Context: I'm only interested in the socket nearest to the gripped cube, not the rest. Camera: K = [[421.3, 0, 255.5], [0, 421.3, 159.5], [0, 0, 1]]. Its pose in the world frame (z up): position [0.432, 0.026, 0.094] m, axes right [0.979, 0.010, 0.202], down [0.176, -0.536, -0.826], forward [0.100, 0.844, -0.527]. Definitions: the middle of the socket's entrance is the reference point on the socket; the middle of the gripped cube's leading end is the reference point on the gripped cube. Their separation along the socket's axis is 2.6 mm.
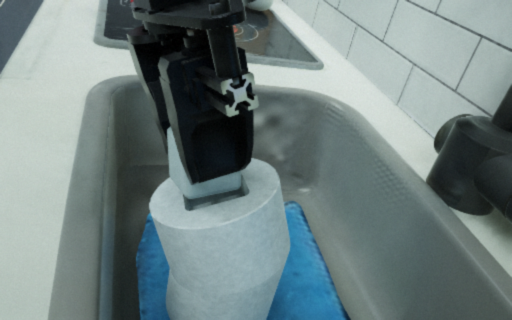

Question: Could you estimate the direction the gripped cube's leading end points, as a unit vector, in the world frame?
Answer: [0.18, -0.17, -0.97]
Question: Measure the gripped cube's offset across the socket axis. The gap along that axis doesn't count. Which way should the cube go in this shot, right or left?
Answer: It should go right.
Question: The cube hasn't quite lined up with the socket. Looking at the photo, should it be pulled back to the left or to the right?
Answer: It should be pulled back to the right.
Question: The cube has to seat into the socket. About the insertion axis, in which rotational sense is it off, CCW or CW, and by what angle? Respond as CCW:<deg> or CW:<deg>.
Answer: CCW:15
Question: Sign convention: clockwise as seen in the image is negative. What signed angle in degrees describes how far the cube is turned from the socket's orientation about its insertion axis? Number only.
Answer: 15
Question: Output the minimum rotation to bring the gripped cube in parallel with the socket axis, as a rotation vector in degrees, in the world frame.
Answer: [4, -11, 3]
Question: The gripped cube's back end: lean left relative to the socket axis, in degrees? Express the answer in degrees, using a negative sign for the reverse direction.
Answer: -12
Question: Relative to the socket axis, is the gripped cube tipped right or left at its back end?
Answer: right
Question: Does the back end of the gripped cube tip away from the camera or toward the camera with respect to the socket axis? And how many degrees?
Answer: 2° away
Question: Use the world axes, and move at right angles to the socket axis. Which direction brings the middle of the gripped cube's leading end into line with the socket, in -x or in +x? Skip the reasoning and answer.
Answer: +x
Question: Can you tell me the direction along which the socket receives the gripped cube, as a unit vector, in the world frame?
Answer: [0.37, -0.09, -0.93]
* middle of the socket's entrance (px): (214, 187)
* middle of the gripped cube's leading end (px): (204, 184)
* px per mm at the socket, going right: 2.3
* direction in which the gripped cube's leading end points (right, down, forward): [-0.03, 0.92, 0.38]
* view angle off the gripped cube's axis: 64°
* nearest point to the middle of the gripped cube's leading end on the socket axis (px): (212, 182)
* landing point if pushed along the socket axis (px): (206, 189)
